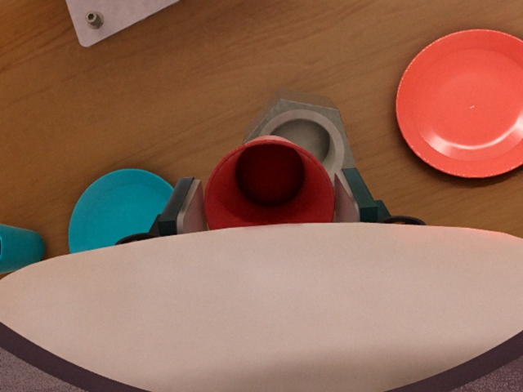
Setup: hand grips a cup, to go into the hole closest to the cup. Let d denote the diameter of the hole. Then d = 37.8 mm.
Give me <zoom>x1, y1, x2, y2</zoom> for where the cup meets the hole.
<zoom>210, 50, 410, 250</zoom>
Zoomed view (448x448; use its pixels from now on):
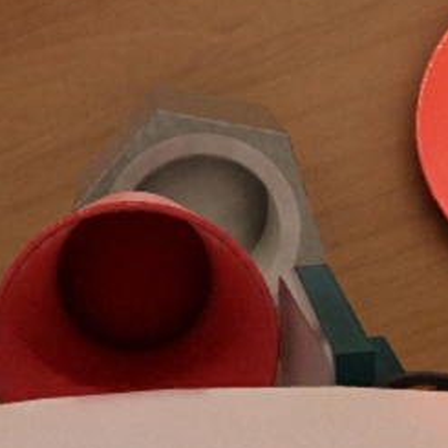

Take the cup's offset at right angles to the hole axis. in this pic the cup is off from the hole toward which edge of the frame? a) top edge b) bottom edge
a

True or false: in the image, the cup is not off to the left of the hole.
False

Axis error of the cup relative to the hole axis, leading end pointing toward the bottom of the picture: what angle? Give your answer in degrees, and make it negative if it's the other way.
5

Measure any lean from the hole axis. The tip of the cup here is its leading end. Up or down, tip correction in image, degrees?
Up 5°
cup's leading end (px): (133, 273)
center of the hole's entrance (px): (199, 233)
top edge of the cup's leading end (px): (134, 190)
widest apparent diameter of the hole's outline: 161 px
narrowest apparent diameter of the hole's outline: 155 px
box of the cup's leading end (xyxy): [50, 190, 216, 353]
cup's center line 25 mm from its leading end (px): (133, 303)
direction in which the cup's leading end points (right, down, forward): [0.02, -0.24, 0.97]

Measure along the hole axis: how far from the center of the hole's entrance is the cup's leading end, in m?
Hard to tell from nearly end-on: roughly 0.044 to 0.071 m. A side view would help.
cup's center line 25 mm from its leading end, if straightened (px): (132, 315)
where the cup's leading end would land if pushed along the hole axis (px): (135, 209)
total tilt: 5 deg
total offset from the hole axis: 0.016 m
